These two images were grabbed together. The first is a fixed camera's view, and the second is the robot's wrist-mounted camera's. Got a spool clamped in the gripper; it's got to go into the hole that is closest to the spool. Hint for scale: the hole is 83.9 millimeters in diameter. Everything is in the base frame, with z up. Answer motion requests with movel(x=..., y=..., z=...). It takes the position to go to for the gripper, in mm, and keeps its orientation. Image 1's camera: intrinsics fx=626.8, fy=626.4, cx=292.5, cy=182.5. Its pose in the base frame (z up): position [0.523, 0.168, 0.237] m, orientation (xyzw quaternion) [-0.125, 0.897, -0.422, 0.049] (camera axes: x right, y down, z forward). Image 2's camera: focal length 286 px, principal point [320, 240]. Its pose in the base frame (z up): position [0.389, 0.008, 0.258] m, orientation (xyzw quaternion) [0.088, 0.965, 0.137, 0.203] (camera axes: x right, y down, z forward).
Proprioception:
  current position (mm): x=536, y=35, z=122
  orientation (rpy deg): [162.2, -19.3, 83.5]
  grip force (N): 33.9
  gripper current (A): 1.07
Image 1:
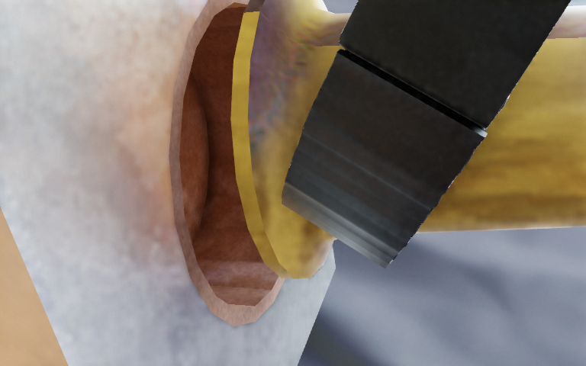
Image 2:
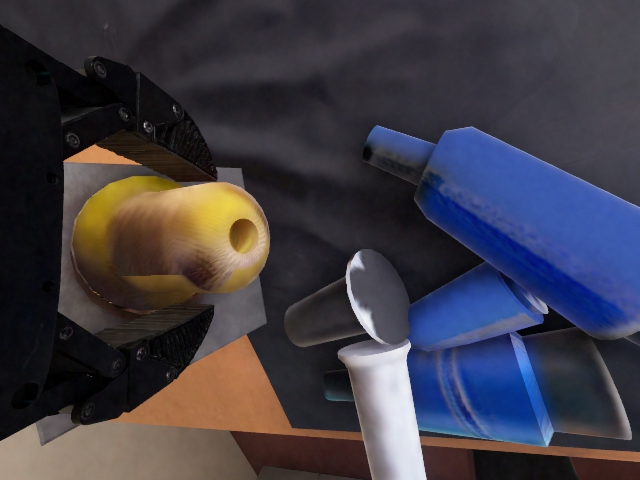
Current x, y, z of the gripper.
x=536, y=35, z=122
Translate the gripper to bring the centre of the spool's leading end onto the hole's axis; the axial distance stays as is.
movel(x=535, y=42, z=117)
